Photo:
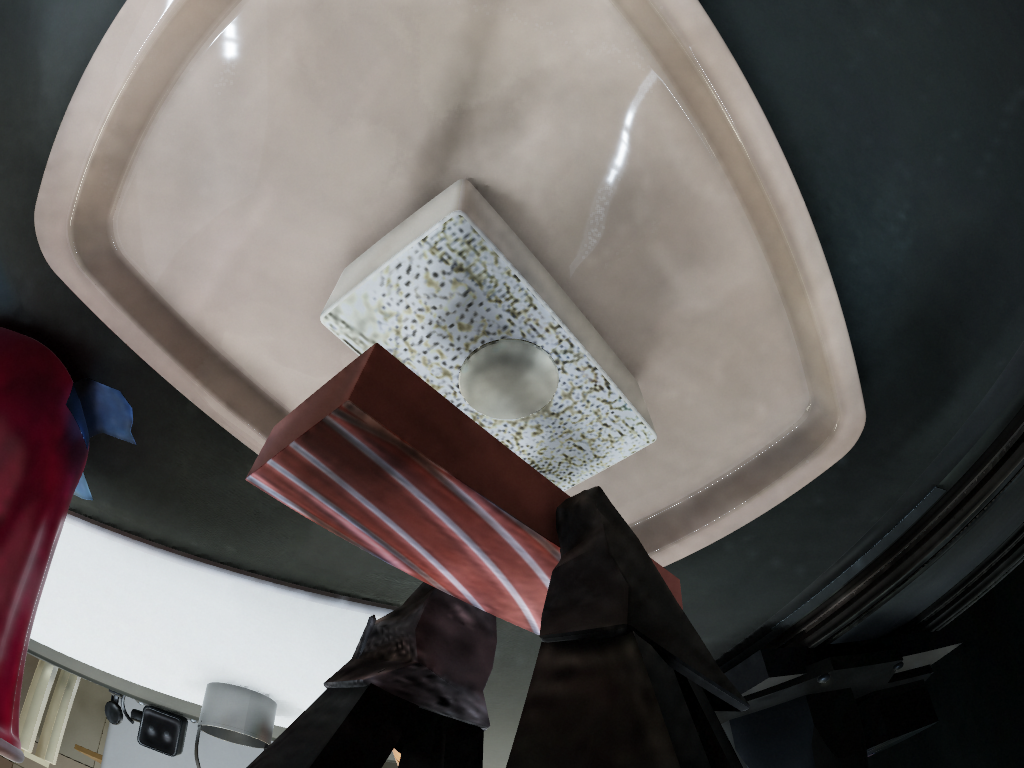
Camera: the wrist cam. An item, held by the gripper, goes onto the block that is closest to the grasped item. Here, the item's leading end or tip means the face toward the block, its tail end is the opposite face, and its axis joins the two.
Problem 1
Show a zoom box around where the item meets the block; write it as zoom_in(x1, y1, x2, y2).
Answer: zoom_in(220, 80, 820, 680)
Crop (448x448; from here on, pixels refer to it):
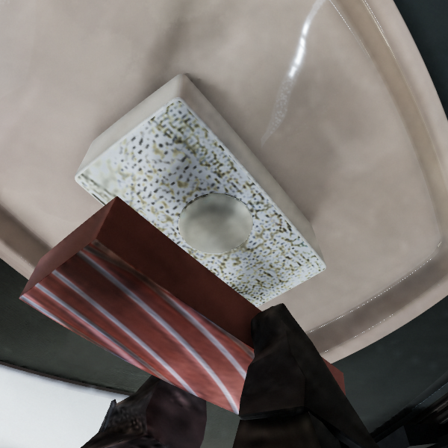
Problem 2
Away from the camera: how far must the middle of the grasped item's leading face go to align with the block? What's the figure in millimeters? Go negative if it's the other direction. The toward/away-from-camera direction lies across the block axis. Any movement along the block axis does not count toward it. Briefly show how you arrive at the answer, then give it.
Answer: Leading end at (217, 330), block at (213, 230)
Gap along the axis ≈ 32.2 mm
Pushed straight on, it lands at (212, 237)
Its miss has a component of 6.6 px away from the camera
Scale that way ≈ 2.8 px/mm
Offset = 6.6 / 2.8 = 2.4 mm
Final answer: -2.4
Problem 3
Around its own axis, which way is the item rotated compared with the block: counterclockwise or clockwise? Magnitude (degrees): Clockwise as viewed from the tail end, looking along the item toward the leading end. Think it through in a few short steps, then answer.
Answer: Across its leading end, its midline runs from (178, 346) to (263, 311)
Matched to the block, that would run from (176, 345) to (265, 312)
So it's rolled about 3° counterclockwise
Final answer: counterclockwise, 3°
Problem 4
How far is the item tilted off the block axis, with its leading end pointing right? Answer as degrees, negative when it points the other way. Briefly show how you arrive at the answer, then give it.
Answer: Leading end at (217, 330)
10 mm back along its center line: (215, 370)
If it were straight, that would be at (219, 369)
The difference has a component of 4.4 px left
At about 4.9 px/mm, that's 4.4 / 4.9 = 0.9 mm
Its tail end leans asin(0.9 / 10) = 5° that way, so its leading end points right
Final answer: 5
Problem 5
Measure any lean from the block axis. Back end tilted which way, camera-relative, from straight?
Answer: Away from the camera.
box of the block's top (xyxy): [72, 91, 328, 320]
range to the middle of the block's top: 10.8 cm
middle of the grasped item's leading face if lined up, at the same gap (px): (218, 323)
